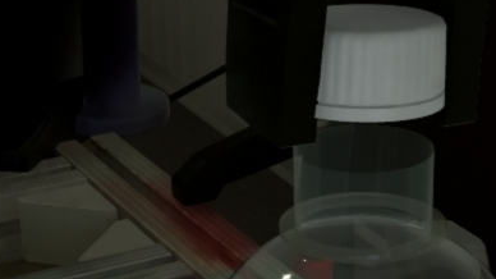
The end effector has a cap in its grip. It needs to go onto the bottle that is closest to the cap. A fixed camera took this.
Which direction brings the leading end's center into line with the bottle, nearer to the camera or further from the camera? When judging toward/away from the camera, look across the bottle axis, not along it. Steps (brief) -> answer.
Leading end at (362, 102), bottle at (362, 221)
Gap along the axis ≈ 20.5 mm
Pushed straight on, it lands at (362, 211)
Its miss has a component of 10.0 px further from the camera
Scale that way ≈ 2.17 px/mm
Offset = 10.0 / 2.17 = 4.6 mm
=> nearer
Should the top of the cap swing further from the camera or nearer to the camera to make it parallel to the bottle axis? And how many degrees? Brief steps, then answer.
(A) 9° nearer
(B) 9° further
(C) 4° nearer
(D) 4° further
If it were straight, the cap would be seen about 72° from end-on
It's seen about 76° from end-on
Its top leans 76 - 72 = 4° further from the camera, so its leading end points nearer to the camera
=> C
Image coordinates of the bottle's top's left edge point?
(278, 221)
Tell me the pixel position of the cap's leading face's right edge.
(444, 103)
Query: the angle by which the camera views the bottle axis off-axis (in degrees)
67
